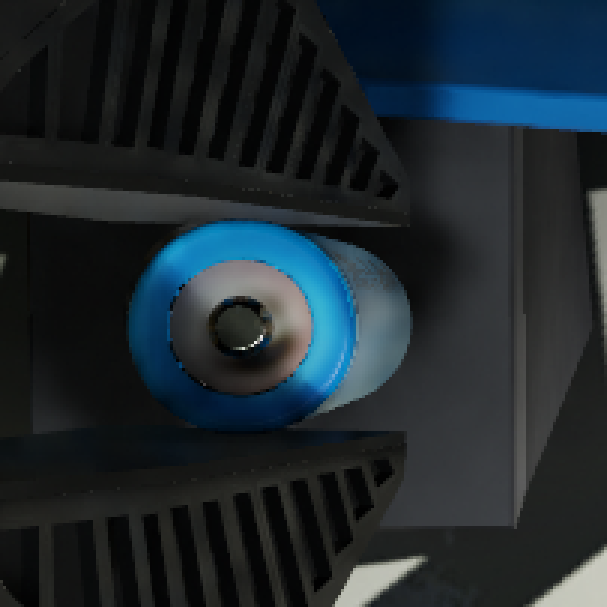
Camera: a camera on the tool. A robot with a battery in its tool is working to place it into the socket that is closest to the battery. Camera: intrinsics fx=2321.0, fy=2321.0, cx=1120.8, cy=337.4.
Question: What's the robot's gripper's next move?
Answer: Tilt the battery's back end 4 deg toward the bottom of the picture, pivoting on its leading end. Move the battery 12.0 mm left. Then push it straight in.
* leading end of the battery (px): [326, 322]
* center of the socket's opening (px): [232, 318]
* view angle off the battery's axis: 6 deg
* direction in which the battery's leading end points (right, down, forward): [-0.23, -0.01, 0.97]
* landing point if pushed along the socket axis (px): [340, 314]
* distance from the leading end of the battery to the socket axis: 12.0 mm
